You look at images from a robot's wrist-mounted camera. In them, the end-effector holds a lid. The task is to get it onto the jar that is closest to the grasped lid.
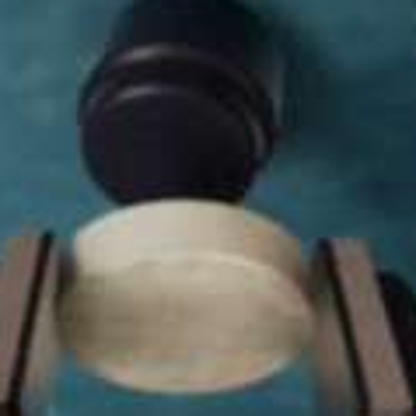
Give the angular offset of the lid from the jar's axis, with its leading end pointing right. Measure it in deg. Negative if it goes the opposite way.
-10
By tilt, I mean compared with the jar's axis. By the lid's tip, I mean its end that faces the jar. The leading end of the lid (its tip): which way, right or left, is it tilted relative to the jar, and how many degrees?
Left, 10°
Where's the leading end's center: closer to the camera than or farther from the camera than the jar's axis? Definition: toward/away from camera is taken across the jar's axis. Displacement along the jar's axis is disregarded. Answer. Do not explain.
Closer
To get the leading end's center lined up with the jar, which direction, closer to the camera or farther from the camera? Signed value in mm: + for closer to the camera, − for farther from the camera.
-4.5
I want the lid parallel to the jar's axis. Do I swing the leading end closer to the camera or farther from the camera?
Farther
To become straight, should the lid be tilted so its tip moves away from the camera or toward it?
It should be tilted so its tip moves away from the camera.
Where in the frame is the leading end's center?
(183, 279)
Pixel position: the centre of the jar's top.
(166, 161)
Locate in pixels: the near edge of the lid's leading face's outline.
(206, 198)
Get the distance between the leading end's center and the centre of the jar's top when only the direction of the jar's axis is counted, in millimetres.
32.6 mm
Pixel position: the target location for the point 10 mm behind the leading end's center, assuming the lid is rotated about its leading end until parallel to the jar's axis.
(173, 326)
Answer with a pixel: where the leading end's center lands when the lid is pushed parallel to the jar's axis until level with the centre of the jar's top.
(208, 151)
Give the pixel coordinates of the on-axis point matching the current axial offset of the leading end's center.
(134, 287)
